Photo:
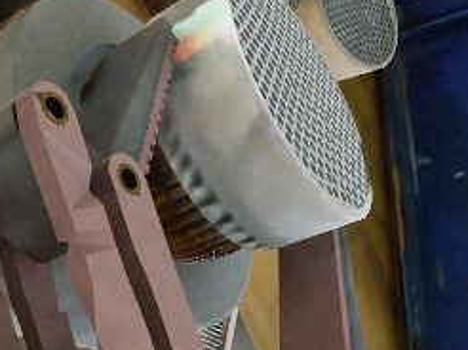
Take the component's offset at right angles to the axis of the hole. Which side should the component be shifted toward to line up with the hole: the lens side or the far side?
the far side

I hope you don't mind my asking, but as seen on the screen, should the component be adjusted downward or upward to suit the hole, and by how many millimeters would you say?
Upward, 4.4 mm

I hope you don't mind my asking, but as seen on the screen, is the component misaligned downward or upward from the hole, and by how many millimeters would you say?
Downward, 4.4 mm

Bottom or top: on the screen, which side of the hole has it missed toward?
bottom
